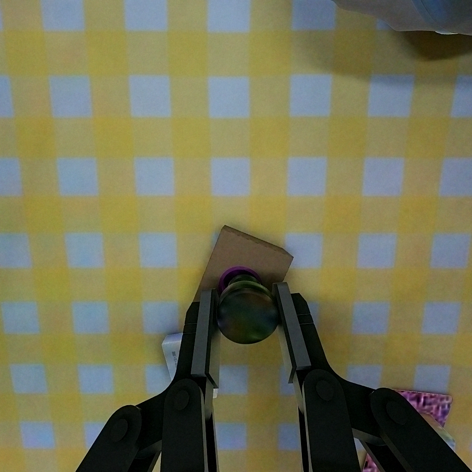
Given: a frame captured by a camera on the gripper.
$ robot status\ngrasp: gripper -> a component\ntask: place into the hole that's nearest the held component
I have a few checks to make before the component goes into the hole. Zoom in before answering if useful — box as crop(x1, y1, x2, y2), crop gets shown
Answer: crop(210, 230, 310, 330)
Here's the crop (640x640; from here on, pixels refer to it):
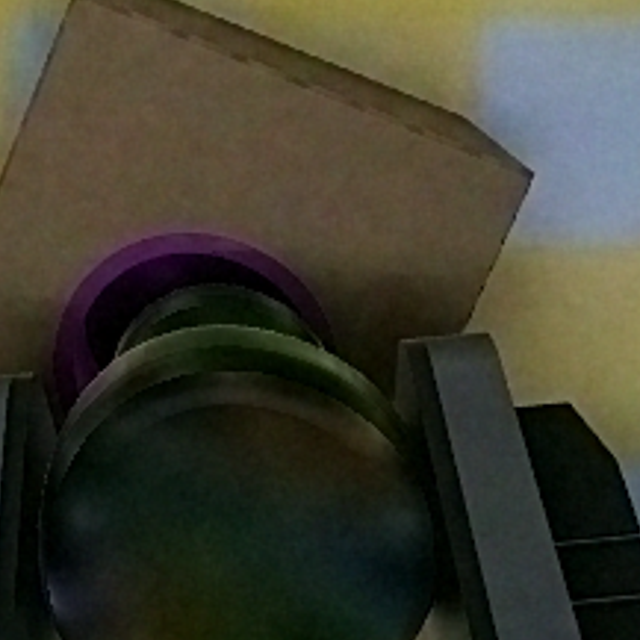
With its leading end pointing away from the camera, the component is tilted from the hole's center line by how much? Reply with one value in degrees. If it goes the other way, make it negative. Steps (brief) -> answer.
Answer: If it were straight, the component would be seen about 23° from end-on
It's seen about 25° from end-on
Its back end leans 25 - 23 = 2° away from the camera, so its leading end points towards the camera
Final answer: -2
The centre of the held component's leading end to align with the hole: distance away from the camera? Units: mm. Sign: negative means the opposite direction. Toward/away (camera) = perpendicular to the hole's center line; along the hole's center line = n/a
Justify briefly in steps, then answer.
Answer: Leading end at [221, 385], hole at [195, 368]
Gap along the axis ≈ 3.2 mm
Pushed straight in, it lands at [220, 371]
Its miss has a component of 5.7 px away from the camera
Scale that way ≈ 9.94 px/mm
Offset = 5.7 / 9.94 = 0.6 mm
Final answer: -0.6
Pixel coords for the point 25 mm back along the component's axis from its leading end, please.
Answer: [229, 531]
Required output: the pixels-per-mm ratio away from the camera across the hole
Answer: 9.9
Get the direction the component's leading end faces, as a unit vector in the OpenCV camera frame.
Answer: [0.02, -0.17, 0.99]
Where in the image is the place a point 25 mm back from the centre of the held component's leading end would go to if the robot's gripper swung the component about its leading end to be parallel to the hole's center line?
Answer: [235, 517]
